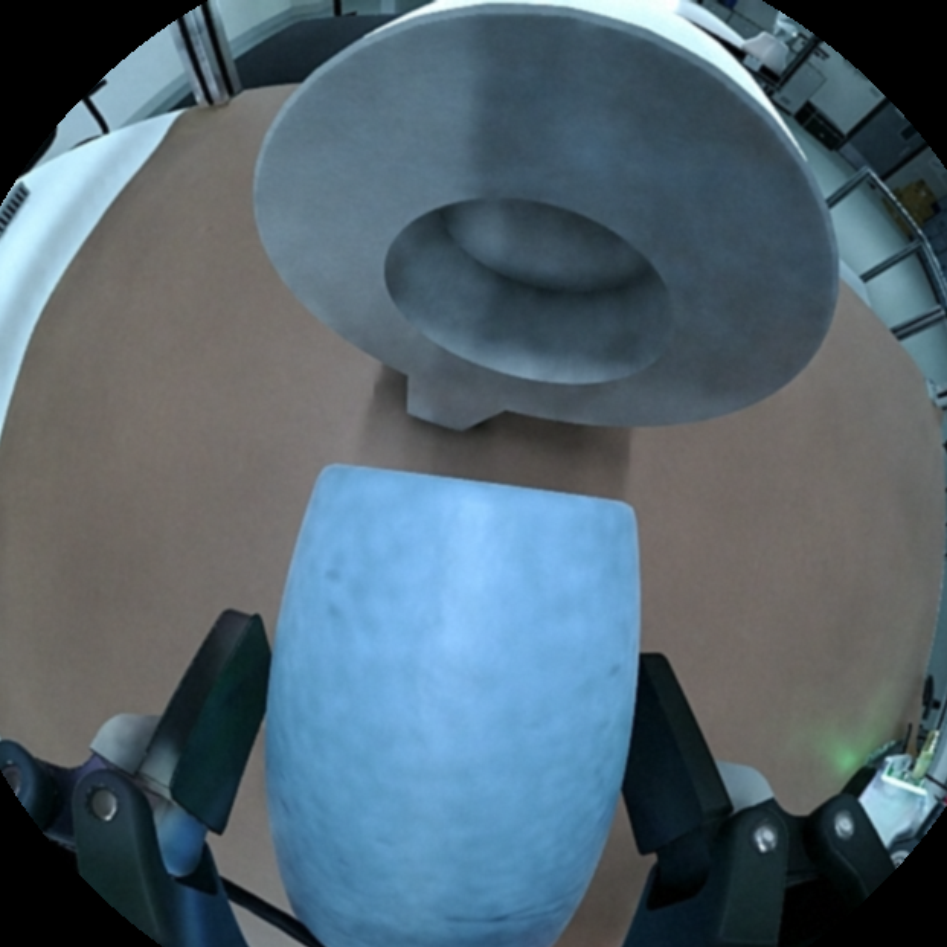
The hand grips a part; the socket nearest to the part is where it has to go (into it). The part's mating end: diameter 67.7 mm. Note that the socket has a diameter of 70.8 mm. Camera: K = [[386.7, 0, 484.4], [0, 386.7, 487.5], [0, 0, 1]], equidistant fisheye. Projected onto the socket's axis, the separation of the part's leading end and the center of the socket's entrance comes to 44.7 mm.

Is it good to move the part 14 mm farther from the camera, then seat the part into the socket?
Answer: Not yet. Swing the part's back end 7° left and 9° closer to the camera, pivoting on its leading end. Then make that move, and push it straight in.
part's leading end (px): [479, 482]
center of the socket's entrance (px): [524, 314]
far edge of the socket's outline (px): [508, 374]
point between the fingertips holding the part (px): [450, 653]
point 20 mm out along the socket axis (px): [504, 385]
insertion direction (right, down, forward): [0.25, -0.96, 0.15]
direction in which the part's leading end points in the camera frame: [0.13, -0.99, -0.01]
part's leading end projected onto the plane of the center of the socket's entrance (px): [533, 280]
